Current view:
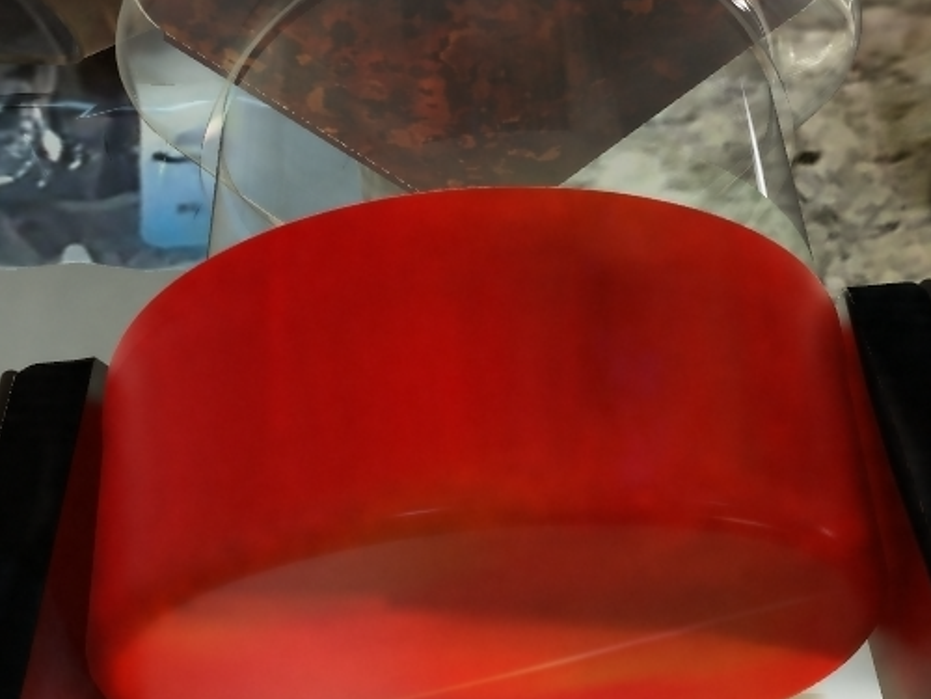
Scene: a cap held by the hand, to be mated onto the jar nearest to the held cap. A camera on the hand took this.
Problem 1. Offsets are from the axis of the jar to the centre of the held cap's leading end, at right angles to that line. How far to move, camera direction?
2.2 mm away from the camera.
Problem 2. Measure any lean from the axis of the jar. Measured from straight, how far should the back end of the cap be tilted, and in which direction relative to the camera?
6°, toward the camera
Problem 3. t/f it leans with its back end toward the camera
false
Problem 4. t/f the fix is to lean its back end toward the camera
true
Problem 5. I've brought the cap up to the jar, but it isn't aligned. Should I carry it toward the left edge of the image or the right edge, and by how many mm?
The right edge, 2.9 mm
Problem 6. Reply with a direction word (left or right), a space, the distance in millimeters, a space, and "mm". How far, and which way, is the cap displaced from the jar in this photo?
left 2.9 mm
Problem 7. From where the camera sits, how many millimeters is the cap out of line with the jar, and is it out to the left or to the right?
2.9 mm, to the left
